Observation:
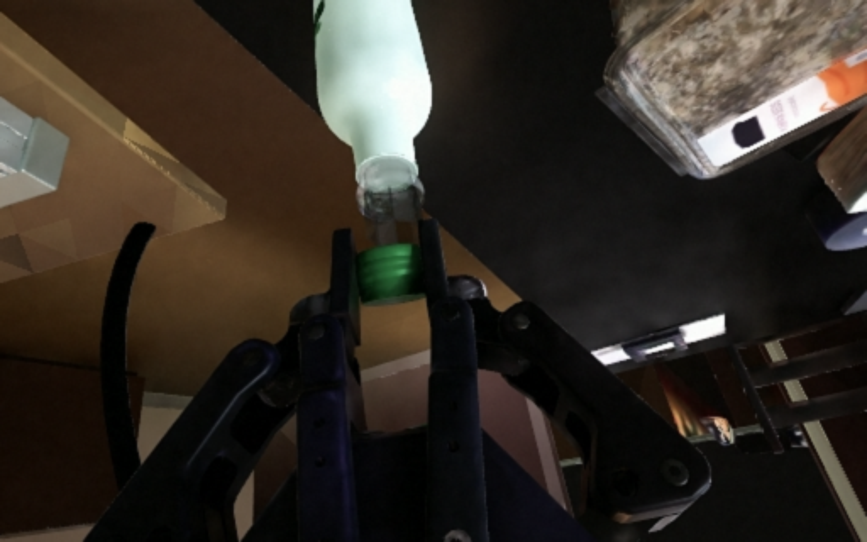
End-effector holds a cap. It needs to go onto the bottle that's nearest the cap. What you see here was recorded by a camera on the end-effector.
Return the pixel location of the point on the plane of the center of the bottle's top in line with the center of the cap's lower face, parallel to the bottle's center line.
(387, 235)
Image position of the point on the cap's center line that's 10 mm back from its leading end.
(393, 279)
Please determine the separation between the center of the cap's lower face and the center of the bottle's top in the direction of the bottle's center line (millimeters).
6.9
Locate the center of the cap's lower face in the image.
(389, 252)
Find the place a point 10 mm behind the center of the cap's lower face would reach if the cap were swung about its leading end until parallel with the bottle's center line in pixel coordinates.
(393, 277)
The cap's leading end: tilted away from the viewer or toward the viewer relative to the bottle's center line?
toward
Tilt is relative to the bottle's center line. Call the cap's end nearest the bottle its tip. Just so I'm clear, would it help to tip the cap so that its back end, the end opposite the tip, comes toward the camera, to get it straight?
Yes
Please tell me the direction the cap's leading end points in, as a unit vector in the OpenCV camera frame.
[-0.15, -0.98, 0.16]
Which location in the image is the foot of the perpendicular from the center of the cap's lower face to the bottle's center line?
(398, 250)
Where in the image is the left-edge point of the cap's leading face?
(353, 256)
